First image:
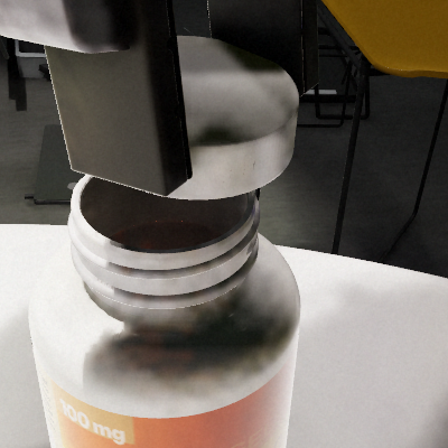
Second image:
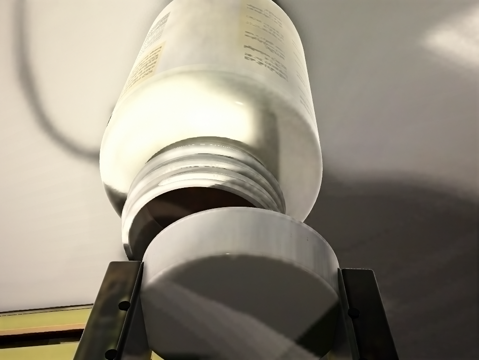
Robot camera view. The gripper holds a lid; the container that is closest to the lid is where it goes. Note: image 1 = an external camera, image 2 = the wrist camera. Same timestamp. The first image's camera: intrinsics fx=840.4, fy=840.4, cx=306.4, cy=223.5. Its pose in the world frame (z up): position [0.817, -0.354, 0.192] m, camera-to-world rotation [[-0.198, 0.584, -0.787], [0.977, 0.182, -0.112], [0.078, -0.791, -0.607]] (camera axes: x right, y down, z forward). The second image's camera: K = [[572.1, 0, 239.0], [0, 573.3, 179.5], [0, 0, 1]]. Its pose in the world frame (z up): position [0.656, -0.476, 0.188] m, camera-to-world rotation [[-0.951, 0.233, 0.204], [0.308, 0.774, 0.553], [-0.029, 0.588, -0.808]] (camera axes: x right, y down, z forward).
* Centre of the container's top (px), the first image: (163, 196)
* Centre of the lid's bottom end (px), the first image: (190, 136)
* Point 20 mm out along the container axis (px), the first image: (160, 105)
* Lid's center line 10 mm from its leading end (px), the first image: (193, 91)
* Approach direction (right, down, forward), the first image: [-0.08, 0.79, 0.61]
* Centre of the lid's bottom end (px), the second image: (240, 278)
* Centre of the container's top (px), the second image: (201, 245)
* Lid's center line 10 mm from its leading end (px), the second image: (238, 319)
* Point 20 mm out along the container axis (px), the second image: (193, 318)
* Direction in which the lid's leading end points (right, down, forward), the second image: [0.03, -0.64, 0.77]
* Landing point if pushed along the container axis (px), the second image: (241, 247)
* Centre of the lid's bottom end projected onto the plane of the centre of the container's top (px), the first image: (190, 176)

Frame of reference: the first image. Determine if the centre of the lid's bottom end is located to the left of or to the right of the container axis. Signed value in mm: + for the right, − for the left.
5

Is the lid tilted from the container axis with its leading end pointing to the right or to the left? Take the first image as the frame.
Left

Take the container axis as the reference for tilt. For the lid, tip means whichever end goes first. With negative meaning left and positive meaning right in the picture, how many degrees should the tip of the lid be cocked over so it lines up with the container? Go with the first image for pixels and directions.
3°

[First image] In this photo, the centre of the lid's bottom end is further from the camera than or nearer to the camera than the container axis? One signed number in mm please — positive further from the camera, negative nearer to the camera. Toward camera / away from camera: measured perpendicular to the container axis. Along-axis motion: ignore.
7

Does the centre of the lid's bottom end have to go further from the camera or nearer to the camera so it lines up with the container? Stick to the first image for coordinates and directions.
Nearer

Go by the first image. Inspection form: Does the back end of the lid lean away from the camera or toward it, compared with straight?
The back end leans 2° toward the camera.

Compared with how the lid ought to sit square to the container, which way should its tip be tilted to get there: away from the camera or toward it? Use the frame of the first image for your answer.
Toward it
